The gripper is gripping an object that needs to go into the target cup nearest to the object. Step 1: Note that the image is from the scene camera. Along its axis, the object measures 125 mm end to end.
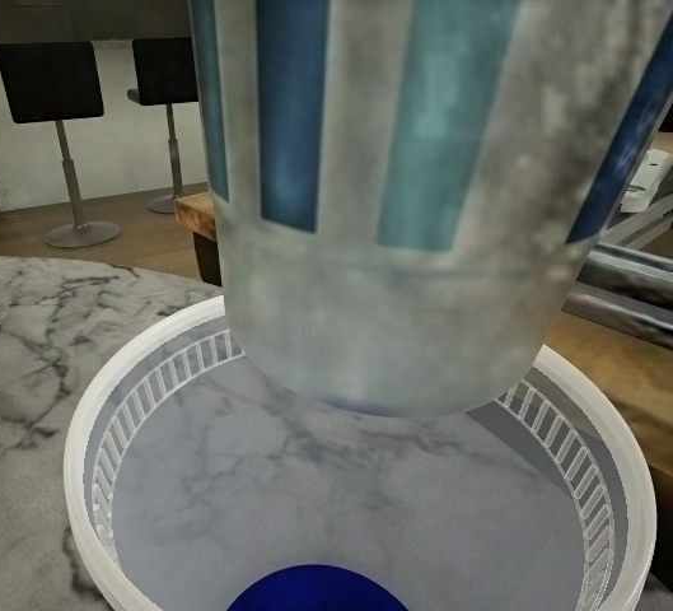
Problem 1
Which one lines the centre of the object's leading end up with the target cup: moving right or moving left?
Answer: Left
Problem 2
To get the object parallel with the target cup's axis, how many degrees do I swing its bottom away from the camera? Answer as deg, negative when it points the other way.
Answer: -1
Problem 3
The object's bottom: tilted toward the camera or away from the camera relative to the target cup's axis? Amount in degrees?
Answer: Away, 1 degree
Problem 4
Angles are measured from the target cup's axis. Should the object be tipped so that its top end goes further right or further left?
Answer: left
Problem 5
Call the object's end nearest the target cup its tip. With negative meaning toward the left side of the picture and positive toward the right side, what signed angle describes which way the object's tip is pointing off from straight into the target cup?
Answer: -4°
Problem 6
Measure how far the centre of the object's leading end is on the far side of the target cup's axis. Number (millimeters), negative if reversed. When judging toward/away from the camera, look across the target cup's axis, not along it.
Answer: 15.9
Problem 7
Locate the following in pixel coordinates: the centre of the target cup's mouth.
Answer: (338, 395)
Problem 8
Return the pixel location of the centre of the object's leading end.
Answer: (368, 326)
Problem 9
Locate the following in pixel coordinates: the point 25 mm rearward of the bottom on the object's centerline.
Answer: (385, 227)
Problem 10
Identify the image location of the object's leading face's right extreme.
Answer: (514, 346)
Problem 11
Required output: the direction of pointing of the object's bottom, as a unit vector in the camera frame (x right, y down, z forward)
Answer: [-0.04, 0.86, 0.51]
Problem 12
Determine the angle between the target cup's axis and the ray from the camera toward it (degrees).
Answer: 51 degrees
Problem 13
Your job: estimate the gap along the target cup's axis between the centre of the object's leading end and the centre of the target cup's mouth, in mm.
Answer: 8.8 mm
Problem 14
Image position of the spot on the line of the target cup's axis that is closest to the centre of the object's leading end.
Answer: (340, 362)
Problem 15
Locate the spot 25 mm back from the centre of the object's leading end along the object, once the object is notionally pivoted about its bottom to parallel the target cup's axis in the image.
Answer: (377, 226)
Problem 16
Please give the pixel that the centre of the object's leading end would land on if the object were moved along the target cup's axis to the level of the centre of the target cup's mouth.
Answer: (366, 356)
